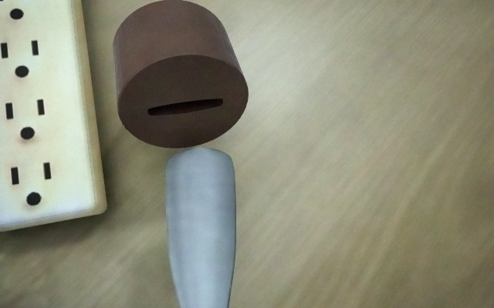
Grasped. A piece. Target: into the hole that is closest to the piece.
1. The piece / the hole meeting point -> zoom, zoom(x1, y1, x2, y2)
zoom(30, 18, 320, 308)
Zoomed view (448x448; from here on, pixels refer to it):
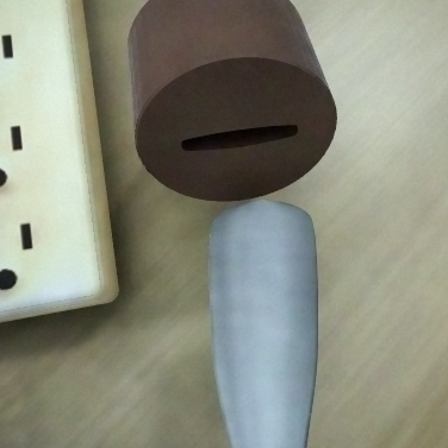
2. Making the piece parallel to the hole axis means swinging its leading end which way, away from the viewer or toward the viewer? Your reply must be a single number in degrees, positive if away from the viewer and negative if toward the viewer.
-2
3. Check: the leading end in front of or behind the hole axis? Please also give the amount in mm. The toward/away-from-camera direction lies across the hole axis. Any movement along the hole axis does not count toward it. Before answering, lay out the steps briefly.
Leading end at [263, 201], hole at [241, 138]
Gap along the axis ≈ 10.6 mm
Pushed straight in, it lands at [254, 167]
Its miss has a component of 31.3 px away from the viewer
Scale that way ≈ 2.96 px/mm
Offset = 31.3 / 2.96 = 10.6 mm
Final answer: behind, 10.6 mm
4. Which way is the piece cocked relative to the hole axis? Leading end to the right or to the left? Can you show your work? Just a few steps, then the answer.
Leading end at [263, 201]
30 mm back along its center line: [264, 320]
If it were straight, that would be at [292, 317]
The difference has a component of 27.5 px to the left
At about 5.13 px/mm, that's 27.5 / 5.13 = 5.4 mm
Its tail end leans asin(5.4 / 30) = 10° that way, so its leading end points to the right
Final answer: right
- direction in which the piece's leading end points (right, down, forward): [-0.09, -0.79, 0.61]
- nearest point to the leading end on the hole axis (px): [249, 173]
